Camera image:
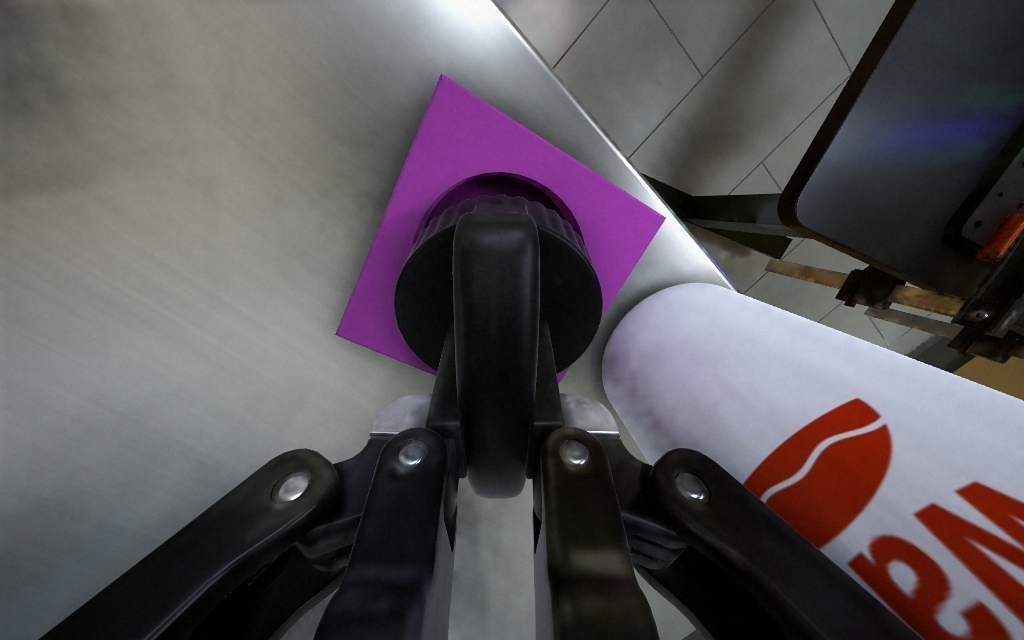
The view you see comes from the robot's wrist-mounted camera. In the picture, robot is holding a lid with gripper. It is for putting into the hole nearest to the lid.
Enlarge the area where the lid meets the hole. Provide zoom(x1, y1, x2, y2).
zoom(260, 100, 690, 530)
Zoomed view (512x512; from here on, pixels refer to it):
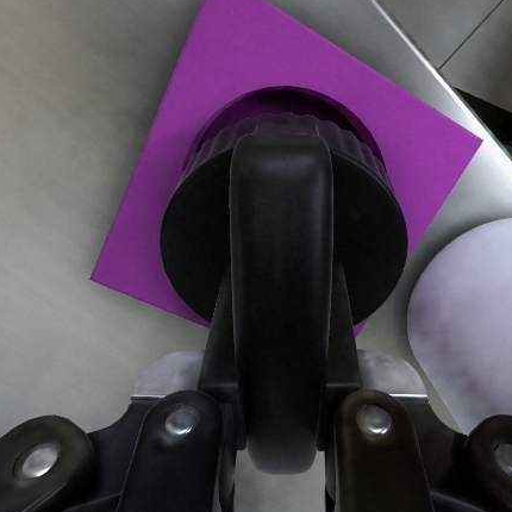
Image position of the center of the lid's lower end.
(286, 222)
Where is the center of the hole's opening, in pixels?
(286, 199)
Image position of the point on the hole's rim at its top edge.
(285, 85)
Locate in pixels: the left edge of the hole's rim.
(180, 201)
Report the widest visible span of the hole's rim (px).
208 px
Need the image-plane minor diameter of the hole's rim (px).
206 px
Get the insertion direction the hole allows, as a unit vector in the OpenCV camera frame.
[-0.09, -0.35, 0.93]
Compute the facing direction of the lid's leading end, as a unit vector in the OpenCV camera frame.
[-0.01, -0.60, 0.80]
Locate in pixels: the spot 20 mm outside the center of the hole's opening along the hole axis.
(290, 212)
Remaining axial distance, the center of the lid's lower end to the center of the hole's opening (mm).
Hard to tell when looking along the axis: about 4 to 19 mm. A side view would help.
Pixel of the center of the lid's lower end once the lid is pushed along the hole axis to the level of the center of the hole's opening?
(284, 215)
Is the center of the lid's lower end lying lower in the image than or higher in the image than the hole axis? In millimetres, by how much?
Lower, 5.5 mm
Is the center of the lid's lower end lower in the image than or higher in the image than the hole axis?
Lower
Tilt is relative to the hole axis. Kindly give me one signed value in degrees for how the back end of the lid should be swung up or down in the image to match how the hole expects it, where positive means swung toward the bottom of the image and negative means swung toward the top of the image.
-16°
